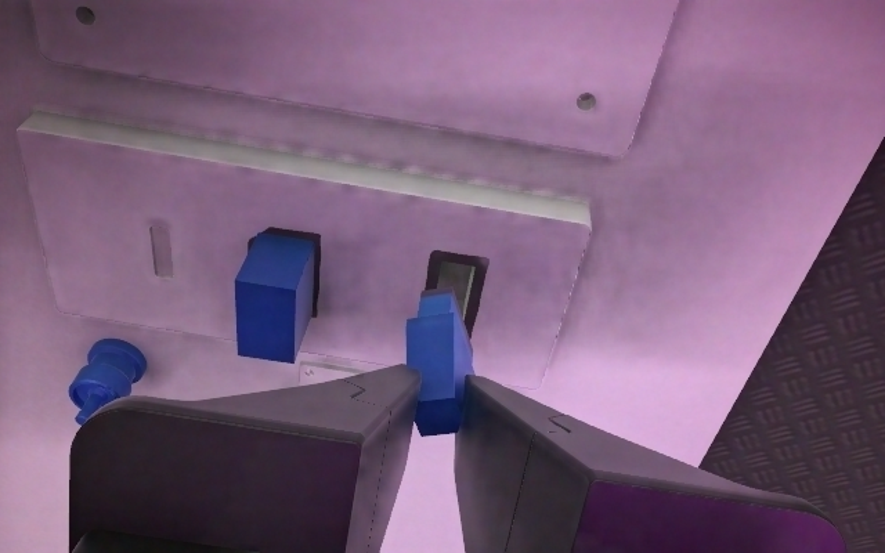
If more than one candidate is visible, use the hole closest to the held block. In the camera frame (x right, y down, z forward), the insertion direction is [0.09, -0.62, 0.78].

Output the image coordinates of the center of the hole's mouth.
(452, 297)

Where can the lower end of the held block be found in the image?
(447, 321)

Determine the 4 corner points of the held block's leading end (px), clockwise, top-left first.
(421, 290), (452, 286), (473, 350), (443, 354)

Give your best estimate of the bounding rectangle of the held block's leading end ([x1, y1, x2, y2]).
[421, 286, 473, 354]

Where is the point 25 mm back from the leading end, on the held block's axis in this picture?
(438, 413)

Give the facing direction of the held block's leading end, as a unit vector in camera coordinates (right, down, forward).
[0.08, -0.64, 0.77]

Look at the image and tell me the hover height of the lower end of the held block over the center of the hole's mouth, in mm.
9.8 mm

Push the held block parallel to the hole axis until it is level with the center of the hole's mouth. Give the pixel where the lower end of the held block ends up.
(451, 291)

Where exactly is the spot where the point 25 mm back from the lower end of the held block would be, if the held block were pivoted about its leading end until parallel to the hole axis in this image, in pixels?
(436, 412)

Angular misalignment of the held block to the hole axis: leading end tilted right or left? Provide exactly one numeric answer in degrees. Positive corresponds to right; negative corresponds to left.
-1

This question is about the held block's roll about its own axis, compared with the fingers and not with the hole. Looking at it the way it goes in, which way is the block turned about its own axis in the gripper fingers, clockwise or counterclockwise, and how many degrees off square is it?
24° counterclockwise

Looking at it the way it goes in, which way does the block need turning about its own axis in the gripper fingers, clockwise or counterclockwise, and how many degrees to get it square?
24° clockwise

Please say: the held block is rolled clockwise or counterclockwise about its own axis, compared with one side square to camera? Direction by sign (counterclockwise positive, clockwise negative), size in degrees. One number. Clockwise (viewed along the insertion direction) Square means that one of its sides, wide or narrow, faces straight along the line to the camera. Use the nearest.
19

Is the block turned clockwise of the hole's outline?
No.

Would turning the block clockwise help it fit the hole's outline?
Yes.

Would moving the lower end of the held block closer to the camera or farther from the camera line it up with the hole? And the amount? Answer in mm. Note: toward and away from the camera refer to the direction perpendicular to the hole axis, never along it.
Farther, 1.8 mm

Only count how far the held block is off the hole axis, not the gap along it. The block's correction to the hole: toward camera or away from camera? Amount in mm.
Away from camera, 1.8 mm.

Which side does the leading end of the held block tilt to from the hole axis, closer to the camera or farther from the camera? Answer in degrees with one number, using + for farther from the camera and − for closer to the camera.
-1
